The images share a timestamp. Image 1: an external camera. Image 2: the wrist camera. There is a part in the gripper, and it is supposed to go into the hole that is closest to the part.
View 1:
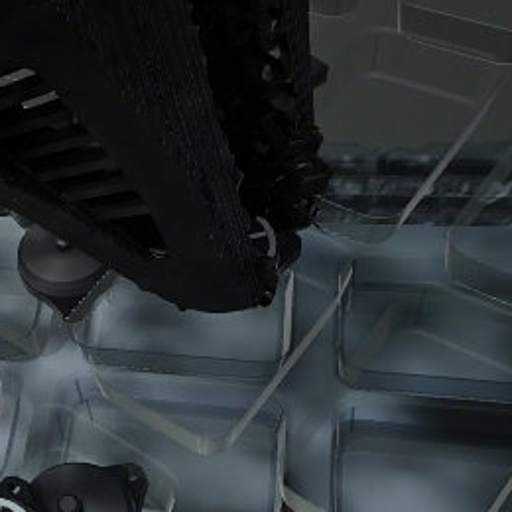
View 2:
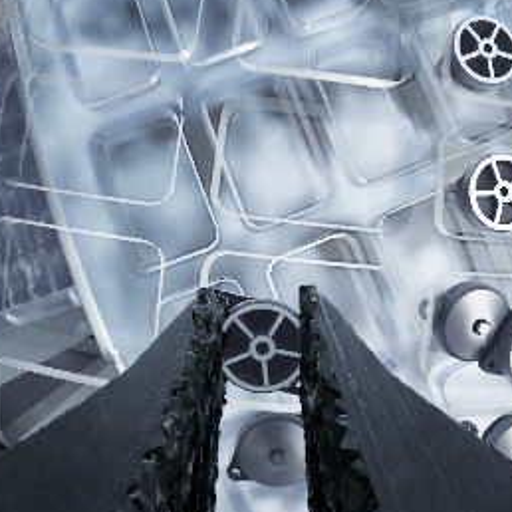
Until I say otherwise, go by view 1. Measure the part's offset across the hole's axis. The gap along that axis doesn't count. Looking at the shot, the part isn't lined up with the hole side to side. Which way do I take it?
Right
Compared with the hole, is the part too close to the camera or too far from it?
Too far
